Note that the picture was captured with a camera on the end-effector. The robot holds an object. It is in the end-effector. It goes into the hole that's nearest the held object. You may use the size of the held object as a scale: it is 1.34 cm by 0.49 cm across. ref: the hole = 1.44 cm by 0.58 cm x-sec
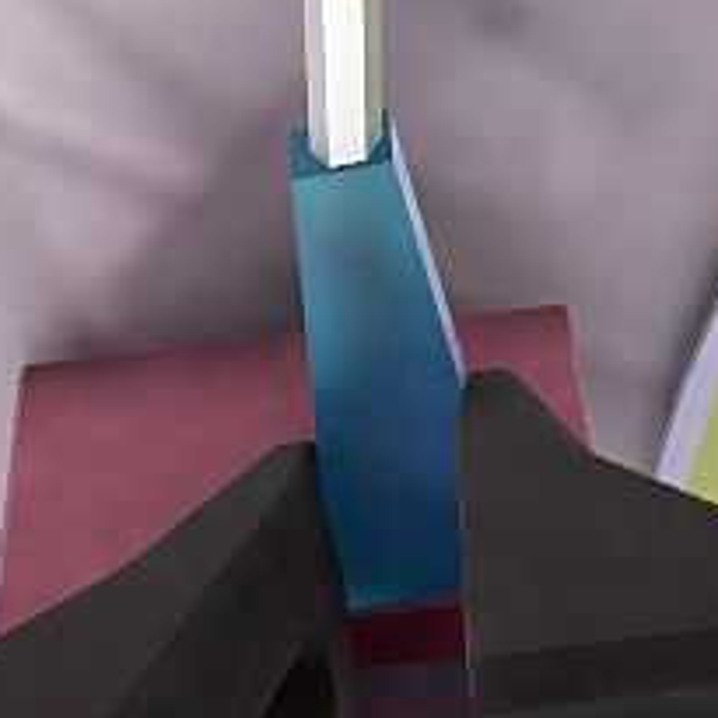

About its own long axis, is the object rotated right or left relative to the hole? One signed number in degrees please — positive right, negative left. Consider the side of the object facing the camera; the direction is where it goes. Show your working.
Across its leading end, its midline runs from x=331, y=586 to x=517, y=565
Matched to the hole, that would run from x=331, y=588 to x=517, y=564
So it's rolled about 1° left
Answer: -1
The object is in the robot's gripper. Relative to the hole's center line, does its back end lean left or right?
Left
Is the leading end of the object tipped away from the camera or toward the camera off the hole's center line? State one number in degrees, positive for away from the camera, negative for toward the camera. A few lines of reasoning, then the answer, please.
If it were straight, the object would be seen about 52° from end-on
It's seen about 42° from end-on
Its back end leans 52 - 42 = 10° toward the camera, so its leading end points away from the camera
Answer: 10
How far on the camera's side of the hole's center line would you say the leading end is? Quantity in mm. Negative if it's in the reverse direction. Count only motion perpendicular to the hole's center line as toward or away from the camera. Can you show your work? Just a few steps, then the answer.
Leading end at x=424, y=576, hole at x=434, y=634
Gap along the axis ≈ 2.3 mm
Pushed straight in, it lands at x=427, y=601
Its miss has a component of 33.7 px away from the camera
Scale that way ≈ 8.79 px/mm
Offset = 33.7 / 8.79 = 3.8 mm
Answer: -3.8
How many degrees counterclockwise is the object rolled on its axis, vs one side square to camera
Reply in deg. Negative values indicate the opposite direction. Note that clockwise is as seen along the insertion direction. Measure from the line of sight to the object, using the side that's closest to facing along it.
-5
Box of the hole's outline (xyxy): [333, 598, 539, 670]
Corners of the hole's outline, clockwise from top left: x=333, y=618, x=532, y=598, x=539, y=650, x=335, y=670
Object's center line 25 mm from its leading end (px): x=379, y=320
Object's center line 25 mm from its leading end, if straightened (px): x=389, y=280
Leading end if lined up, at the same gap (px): x=432, y=609
